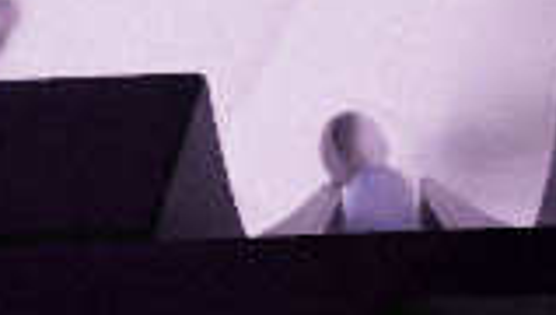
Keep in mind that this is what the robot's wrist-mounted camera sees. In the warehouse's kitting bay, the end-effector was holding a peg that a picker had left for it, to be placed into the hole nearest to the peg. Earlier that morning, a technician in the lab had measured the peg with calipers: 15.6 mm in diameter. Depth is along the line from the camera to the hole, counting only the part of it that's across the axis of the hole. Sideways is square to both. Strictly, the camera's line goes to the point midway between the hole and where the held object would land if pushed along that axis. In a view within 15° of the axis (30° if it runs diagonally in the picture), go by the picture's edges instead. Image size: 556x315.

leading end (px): (380, 208)
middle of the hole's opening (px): (353, 149)
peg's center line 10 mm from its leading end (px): (381, 222)
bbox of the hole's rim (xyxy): [320, 111, 388, 188]
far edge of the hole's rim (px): (339, 184)
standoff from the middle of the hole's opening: 24 mm
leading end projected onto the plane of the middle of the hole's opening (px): (394, 164)
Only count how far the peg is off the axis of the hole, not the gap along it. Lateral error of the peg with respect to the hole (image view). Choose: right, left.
Right
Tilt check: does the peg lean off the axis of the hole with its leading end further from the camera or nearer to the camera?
further
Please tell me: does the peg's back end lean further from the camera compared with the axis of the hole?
no
